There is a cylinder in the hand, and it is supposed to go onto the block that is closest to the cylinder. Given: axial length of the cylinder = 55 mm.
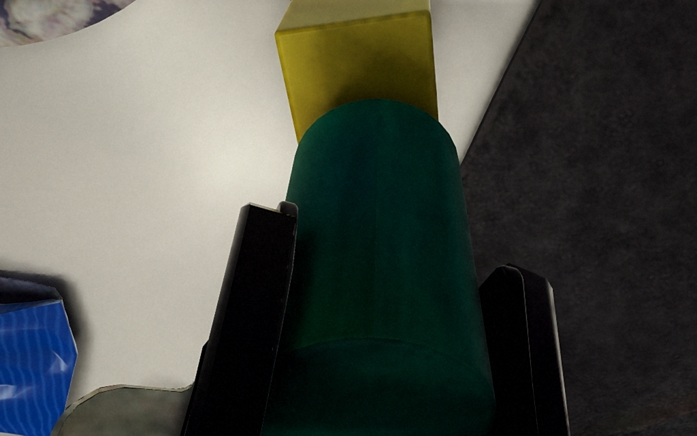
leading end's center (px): (375, 168)
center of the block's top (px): (360, 93)
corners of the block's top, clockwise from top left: (273, 28), (431, 10), (439, 152), (300, 165)
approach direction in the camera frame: [0.05, -0.57, 0.82]
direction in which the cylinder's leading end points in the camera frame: [0.04, -0.63, 0.77]
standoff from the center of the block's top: 13.6 mm
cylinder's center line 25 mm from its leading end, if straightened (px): (373, 249)
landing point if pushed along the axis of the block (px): (376, 134)

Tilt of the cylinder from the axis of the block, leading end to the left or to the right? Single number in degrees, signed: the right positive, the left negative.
0

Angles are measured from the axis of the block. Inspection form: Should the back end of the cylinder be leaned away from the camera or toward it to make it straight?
The back end should be leaned 5° toward the camera.

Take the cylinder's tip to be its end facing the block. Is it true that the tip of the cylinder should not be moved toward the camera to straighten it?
Yes

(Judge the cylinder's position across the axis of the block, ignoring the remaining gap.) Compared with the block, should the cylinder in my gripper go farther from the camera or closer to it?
It should go closer to the camera.

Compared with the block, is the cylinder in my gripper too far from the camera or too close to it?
It's too far from the camera.
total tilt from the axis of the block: 5°
